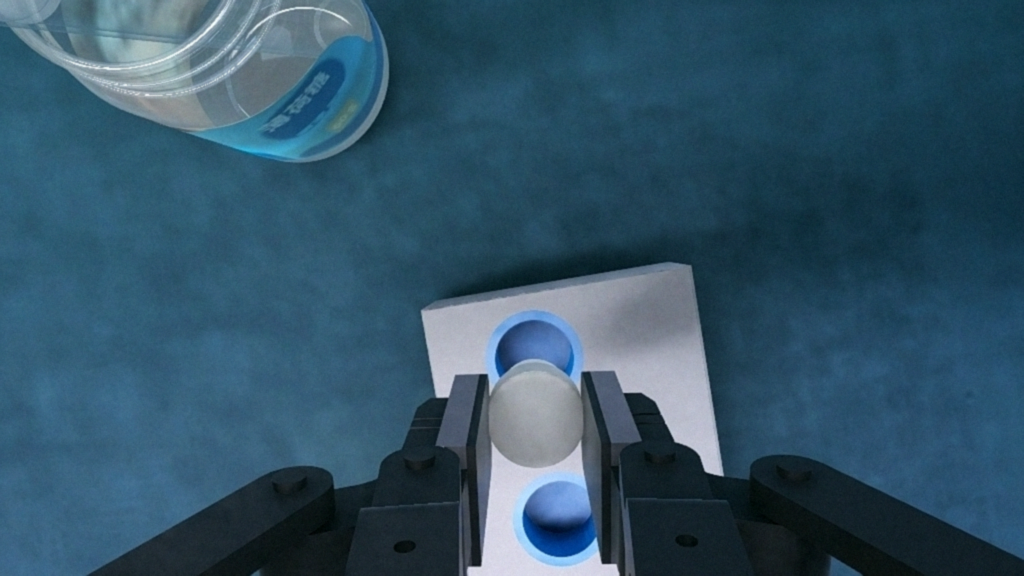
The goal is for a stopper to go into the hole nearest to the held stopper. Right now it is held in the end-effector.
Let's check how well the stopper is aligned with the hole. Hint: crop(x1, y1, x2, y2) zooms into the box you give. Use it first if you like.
crop(450, 280, 640, 470)
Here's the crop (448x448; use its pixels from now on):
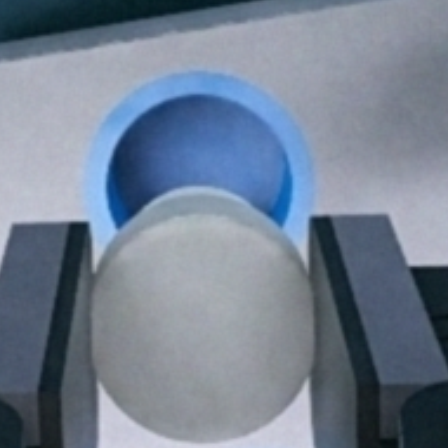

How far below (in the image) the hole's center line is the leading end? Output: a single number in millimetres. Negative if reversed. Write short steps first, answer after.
Leading end at (198, 263), hole at (199, 186)
Gap along the axis ≈ 29.6 mm
Pushed straight in, it lands at (197, 213)
Its miss has a component of 27.0 px toward the bottom of the picture
Scale that way ≈ 8.18 px/mm
Offset = 27.0 / 8.18 = 3.3 mm
So: 3.3
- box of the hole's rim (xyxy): [106, 94, 292, 278]
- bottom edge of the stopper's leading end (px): (198, 341)
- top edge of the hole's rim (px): (199, 94)
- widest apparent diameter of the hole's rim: 186 px
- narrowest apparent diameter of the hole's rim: 184 px
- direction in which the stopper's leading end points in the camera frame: [0.02, -0.06, 1.00]
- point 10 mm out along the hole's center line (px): (199, 200)
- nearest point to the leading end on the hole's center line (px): (200, 231)
